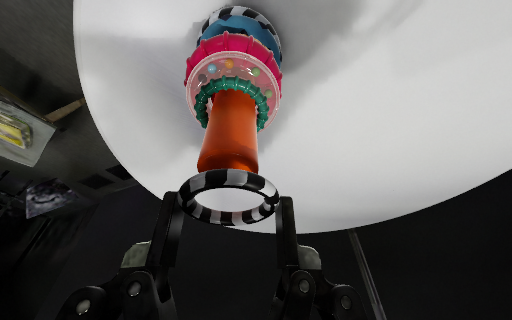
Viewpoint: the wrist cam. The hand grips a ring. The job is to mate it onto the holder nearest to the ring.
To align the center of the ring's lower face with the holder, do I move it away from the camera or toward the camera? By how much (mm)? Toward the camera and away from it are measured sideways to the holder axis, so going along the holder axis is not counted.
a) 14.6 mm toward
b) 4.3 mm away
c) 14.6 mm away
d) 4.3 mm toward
d
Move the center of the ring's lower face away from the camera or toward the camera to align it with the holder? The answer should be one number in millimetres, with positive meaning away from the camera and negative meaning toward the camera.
-4.3
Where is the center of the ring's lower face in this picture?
[230, 194]
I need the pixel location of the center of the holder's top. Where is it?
[227, 173]
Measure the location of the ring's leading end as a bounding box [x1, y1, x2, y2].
[183, 166, 276, 213]
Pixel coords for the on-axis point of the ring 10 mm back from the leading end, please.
[229, 209]
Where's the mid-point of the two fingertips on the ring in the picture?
[230, 191]
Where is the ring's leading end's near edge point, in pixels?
[234, 166]
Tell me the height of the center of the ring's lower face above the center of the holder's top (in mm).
13.1
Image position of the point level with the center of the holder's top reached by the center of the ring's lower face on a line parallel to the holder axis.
[232, 177]
